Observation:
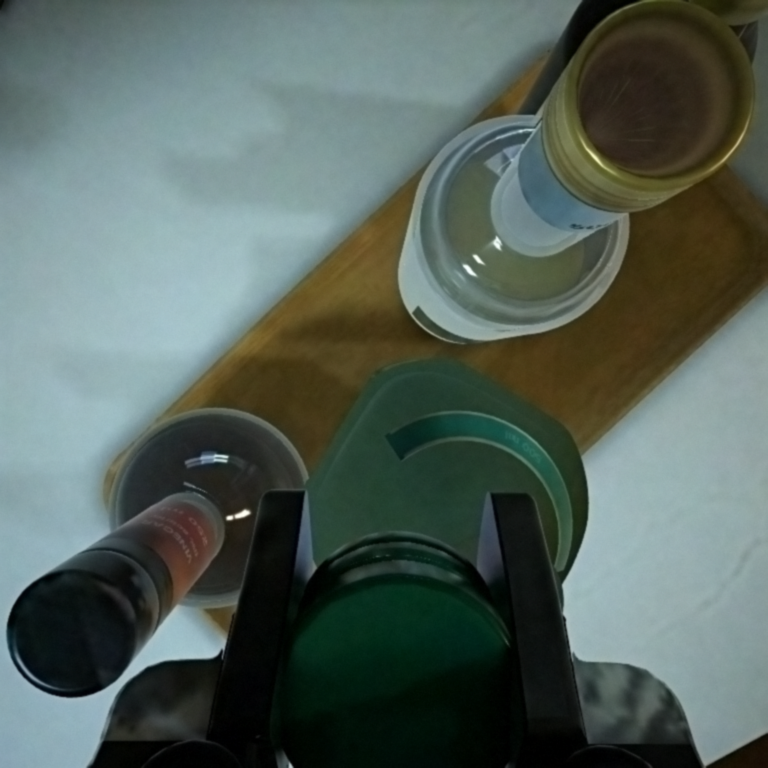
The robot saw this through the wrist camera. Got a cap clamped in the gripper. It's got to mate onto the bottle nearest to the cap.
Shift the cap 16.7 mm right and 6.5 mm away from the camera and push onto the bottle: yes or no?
Yes. It's already straight, so go ahead.
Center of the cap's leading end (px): (396, 628)
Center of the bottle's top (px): (493, 602)
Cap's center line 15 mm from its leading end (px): (397, 672)
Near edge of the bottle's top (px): (473, 534)
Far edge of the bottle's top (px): (512, 669)
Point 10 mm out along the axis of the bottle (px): (503, 624)
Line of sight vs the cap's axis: 21°
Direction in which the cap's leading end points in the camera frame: [0.00, -0.03, 1.00]
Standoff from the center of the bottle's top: 15.7 mm
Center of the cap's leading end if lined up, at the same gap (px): (510, 638)
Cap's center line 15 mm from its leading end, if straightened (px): (399, 672)
